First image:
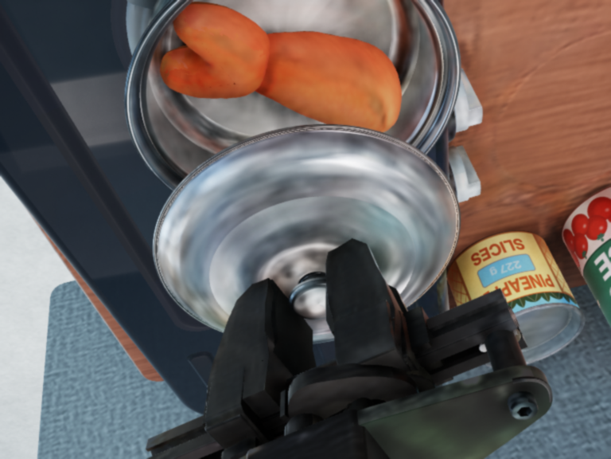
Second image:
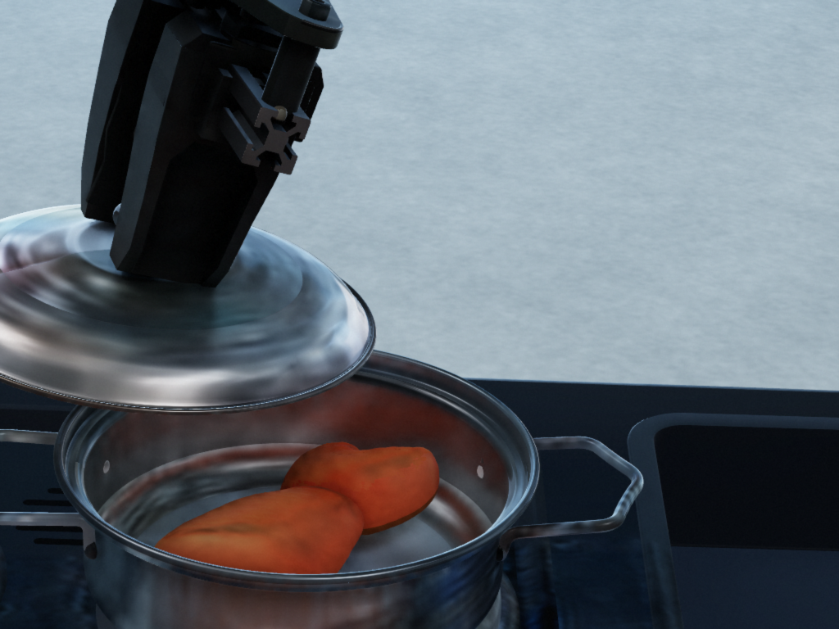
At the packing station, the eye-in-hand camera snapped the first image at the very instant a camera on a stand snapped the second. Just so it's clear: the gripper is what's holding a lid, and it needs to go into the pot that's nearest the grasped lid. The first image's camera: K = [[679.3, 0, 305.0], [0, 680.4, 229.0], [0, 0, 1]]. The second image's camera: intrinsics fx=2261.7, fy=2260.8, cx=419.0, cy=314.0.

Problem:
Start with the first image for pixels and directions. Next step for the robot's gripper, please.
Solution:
Swing the lid's rear end 2 deg right and 5 deg to the far side, pivoting on its leading end. Shift the lid 6.6 mm right and 32.2 mm to the near side. Then push it straight in.
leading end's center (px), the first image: (308, 245)
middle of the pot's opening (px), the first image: (297, 108)
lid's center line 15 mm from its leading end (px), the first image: (315, 282)
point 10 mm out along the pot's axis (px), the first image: (303, 130)
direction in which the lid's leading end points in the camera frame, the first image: [-0.12, -0.70, 0.70]
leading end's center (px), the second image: (146, 315)
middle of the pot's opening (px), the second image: (298, 450)
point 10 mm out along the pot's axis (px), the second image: (299, 408)
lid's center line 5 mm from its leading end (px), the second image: (148, 293)
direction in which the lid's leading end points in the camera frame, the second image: [-0.13, 0.91, 0.40]
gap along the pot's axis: 26.5 mm
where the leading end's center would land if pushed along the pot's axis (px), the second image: (148, 427)
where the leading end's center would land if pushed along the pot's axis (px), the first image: (294, 185)
